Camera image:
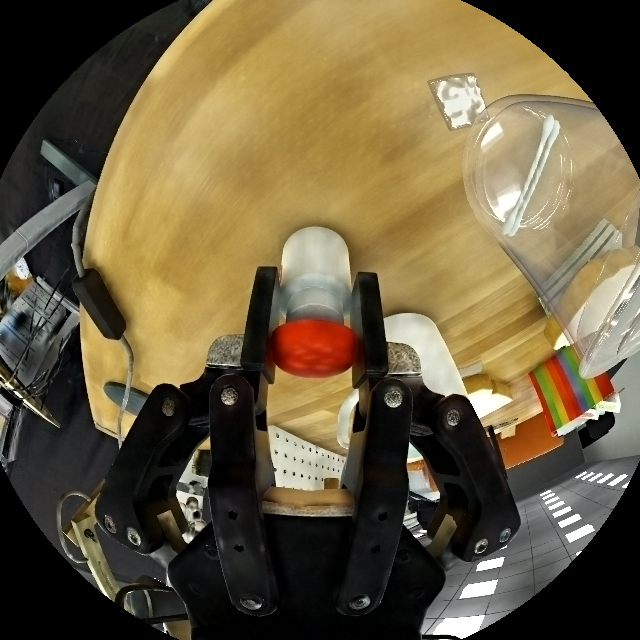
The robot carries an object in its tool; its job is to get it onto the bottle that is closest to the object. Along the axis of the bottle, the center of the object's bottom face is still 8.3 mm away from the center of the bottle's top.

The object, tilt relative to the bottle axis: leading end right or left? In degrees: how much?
right, 1°
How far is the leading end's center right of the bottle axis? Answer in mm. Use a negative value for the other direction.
0
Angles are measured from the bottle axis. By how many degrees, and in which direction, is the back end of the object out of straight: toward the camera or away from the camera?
14°, away from the camera
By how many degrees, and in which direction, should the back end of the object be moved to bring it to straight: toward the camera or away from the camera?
14°, toward the camera
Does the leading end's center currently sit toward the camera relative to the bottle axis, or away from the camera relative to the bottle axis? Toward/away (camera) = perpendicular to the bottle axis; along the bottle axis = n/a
toward
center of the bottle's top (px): (314, 326)
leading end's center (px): (314, 339)
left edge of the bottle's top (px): (284, 326)
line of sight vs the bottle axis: 48°
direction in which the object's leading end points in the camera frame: [0.02, -0.87, 0.49]
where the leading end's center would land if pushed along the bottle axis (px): (314, 322)
